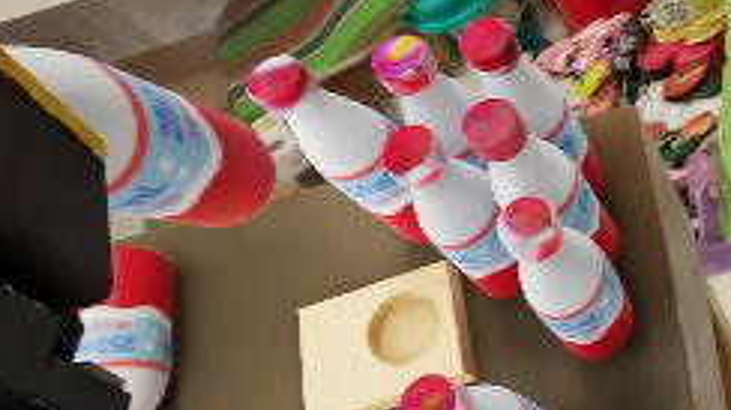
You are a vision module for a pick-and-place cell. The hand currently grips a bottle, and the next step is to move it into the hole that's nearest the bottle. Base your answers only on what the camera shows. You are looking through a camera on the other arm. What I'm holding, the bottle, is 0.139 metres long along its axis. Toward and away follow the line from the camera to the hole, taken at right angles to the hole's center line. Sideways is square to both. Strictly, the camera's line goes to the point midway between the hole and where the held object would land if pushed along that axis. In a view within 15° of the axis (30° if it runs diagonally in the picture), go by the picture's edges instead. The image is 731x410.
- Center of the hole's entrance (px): [403, 327]
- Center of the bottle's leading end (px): [220, 172]
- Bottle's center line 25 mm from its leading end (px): [181, 161]
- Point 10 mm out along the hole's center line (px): [393, 322]
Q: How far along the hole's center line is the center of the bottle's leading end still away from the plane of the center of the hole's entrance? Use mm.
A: Unclear at this size: probably 138 to 185 mm. A closer look would settle it.
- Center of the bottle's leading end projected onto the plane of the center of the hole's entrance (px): [417, 291]
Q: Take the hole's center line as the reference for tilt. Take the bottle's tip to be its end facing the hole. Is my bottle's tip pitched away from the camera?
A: Yes.
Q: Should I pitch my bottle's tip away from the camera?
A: No.
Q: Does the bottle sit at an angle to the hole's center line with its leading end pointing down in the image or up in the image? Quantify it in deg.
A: 10.1 degrees up
